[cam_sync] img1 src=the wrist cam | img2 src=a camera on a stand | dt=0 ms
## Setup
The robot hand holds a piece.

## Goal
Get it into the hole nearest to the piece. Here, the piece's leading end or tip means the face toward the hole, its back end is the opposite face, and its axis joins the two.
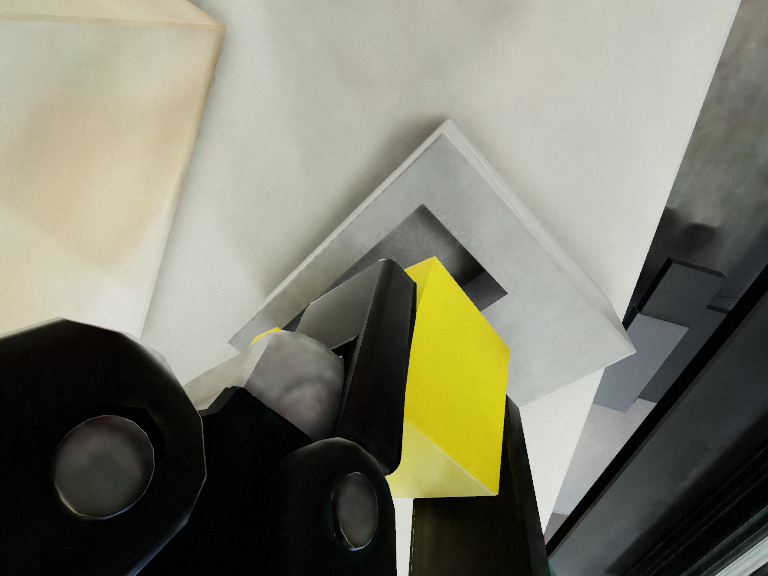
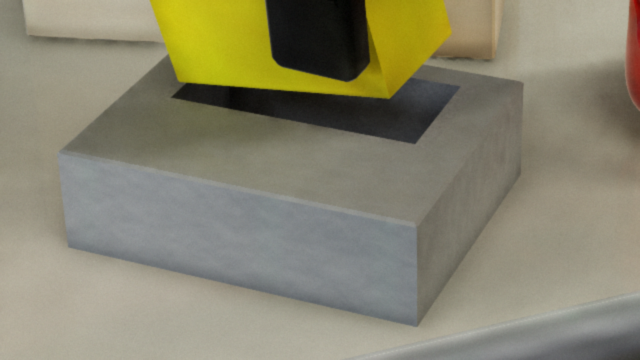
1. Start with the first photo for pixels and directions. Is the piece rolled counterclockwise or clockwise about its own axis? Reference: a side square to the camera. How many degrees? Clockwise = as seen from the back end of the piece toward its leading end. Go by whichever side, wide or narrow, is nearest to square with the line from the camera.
35° clockwise
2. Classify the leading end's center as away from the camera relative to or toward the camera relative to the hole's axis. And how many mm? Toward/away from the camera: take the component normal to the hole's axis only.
0.4 mm away
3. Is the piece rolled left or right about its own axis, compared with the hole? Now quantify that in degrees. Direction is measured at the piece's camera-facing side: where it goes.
9° right
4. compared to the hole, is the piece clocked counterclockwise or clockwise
clockwise
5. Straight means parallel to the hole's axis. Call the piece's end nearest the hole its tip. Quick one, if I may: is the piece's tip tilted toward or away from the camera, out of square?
Toward
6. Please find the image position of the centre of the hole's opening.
[375, 319]
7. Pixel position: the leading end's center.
[367, 340]
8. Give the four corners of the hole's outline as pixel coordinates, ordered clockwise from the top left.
[268, 340], [422, 202], [508, 293], [341, 403]
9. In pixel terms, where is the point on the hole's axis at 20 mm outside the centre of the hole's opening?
[355, 369]
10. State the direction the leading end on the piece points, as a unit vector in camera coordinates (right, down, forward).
[0.27, -0.66, 0.70]
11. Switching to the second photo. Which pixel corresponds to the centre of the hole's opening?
[315, 92]
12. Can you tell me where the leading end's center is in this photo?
[313, 59]
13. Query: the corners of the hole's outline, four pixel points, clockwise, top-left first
[170, 97], [226, 45], [461, 86], [415, 144]
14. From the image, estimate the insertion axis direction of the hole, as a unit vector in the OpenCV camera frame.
[0.03, 0.86, 0.51]
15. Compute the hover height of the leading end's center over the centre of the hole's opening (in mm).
8.6
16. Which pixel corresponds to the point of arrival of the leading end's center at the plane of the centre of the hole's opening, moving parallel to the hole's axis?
[314, 92]
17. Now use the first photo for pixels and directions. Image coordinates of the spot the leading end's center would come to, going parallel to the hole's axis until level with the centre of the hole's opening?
[375, 321]
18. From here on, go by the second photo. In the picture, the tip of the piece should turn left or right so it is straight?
left
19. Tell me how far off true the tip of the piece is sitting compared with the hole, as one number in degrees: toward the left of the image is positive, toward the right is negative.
-14°
